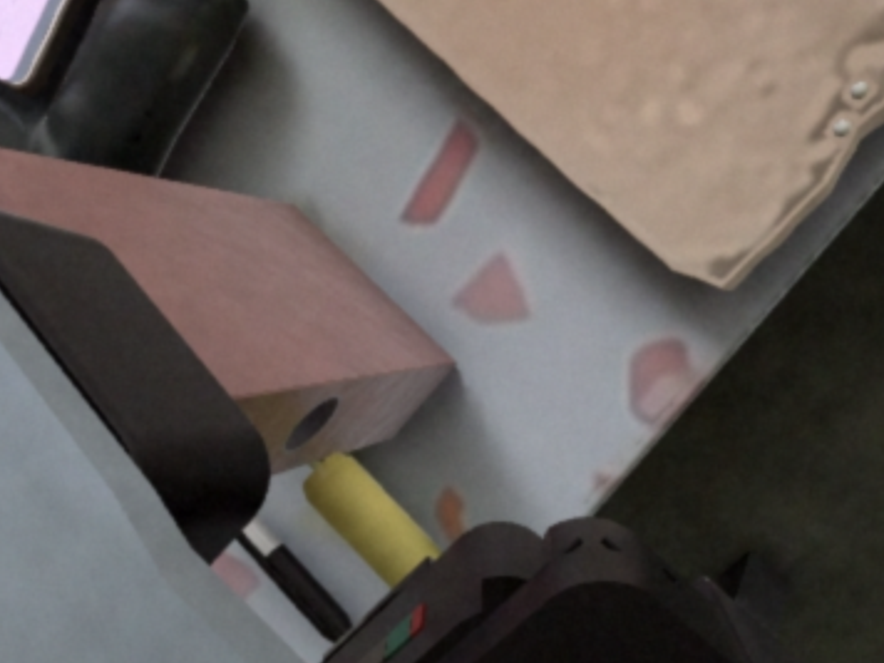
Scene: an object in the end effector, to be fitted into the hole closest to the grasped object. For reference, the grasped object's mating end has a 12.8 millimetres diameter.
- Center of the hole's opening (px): (311, 424)
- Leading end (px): (319, 469)
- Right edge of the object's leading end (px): (339, 450)
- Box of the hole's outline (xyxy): [285, 397, 338, 450]
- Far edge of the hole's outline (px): (318, 431)
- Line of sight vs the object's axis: 81 degrees
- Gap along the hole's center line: 6.2 mm
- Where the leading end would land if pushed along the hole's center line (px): (299, 448)

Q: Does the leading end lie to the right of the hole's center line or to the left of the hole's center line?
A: Left

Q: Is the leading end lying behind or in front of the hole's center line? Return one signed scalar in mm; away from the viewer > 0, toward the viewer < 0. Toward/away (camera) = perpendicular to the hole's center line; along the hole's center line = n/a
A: 6.1

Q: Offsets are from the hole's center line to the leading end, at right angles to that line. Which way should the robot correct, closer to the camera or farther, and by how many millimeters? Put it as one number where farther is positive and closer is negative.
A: -6.1 mm

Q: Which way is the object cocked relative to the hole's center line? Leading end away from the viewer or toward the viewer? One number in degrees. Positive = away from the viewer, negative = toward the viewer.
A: -5

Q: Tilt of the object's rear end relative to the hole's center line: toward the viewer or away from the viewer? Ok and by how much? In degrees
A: Away, 5 degrees
